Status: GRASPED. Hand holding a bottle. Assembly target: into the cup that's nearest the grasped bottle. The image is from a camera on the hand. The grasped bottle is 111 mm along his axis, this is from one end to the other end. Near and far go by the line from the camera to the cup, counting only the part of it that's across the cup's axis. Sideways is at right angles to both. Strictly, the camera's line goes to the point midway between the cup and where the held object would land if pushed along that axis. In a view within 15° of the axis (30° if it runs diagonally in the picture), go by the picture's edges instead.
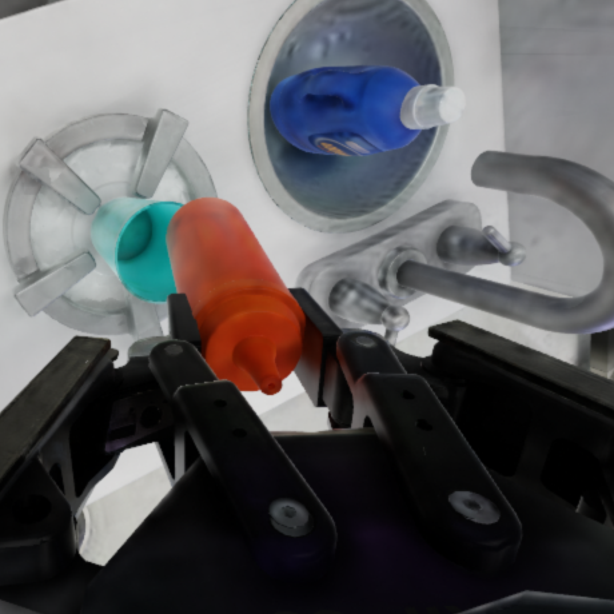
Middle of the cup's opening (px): [164, 253]
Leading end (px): [206, 235]
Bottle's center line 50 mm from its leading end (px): [226, 282]
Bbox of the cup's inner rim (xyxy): [118, 204, 209, 301]
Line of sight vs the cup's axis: 24.9°
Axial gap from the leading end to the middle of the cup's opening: 15.7 mm
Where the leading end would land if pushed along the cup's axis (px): [191, 229]
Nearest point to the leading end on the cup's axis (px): [177, 261]
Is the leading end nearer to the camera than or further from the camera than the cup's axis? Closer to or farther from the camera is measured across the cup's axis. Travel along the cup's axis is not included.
Further
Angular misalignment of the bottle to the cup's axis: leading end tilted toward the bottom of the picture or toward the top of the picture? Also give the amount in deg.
Up, 15.1°
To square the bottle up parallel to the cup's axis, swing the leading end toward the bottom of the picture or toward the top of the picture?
Down
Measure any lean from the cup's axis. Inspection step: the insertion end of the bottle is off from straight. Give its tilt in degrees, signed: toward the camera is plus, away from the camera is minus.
-11.7°
